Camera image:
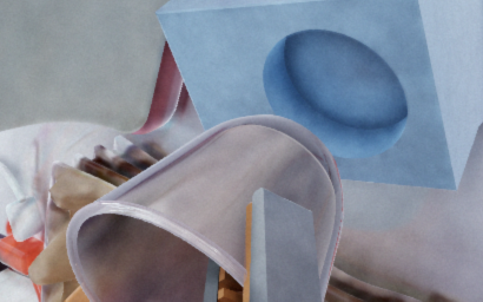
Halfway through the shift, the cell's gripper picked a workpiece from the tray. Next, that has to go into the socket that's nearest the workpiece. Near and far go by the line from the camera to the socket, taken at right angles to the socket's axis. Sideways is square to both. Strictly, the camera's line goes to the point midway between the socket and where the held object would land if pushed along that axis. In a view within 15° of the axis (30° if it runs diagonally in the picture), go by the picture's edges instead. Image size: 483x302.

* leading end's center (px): (285, 163)
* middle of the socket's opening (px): (331, 97)
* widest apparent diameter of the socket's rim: 155 px
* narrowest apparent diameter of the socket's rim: 115 px
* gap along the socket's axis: 33.2 mm
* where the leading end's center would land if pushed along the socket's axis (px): (324, 105)

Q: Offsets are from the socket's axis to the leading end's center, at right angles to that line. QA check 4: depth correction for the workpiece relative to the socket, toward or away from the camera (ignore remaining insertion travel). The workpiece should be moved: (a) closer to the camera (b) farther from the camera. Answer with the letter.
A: a

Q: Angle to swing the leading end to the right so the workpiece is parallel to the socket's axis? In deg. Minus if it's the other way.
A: -1.4
